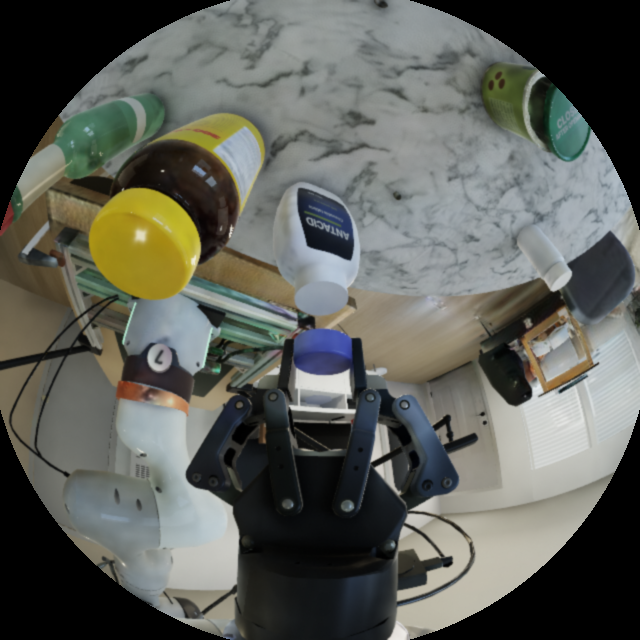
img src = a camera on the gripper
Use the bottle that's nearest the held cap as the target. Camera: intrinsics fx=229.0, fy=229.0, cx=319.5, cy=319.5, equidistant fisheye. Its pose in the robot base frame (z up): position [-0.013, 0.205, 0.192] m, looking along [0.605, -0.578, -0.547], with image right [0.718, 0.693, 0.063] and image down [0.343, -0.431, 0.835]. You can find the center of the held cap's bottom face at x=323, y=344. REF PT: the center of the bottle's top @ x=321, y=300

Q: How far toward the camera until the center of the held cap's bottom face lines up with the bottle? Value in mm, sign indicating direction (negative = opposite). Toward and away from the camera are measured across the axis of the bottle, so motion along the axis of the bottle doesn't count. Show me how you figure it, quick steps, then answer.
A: Leading end at x=323, y=344, bottle at x=321, y=300
Gap along the axis ≈ 21.9 mm
Pushed straight on, it lands at x=321, y=317
Its miss has a component of 16.8 px away from the camera
Scale that way ≈ 0.86 px/mm
Offset = 16.8 / 0.86 = 19.5 mm
Answer: +19.5
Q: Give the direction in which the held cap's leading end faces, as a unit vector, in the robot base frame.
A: [0.08, 0.04, -1.00]
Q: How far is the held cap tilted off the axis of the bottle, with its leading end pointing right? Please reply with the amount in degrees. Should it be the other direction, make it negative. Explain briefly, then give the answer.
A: Leading end at x=323, y=344
10 mm back along its center line: x=323, y=357
If it were straight, that would be at x=324, y=357
The difference has a component of 1.3 px left
At about 1.55 px/mm, that's 1.3 / 1.55 = 0.8 mm
Its back end leans asin(0.8 / 10) = 5° that way, so its leading end points right
Answer: +5
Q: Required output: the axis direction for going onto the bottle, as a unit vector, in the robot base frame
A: [0.00, 0.00, -1.00]
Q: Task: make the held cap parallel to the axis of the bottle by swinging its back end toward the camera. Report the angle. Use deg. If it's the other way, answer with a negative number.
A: -2
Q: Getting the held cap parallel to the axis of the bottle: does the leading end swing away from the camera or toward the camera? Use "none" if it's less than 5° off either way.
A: none
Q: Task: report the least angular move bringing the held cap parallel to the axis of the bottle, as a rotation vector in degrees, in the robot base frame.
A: [-2, 5, 0]
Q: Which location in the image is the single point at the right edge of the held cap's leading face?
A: x=353, y=343
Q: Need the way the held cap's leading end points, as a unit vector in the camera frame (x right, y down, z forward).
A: [0.02, -0.82, 0.57]
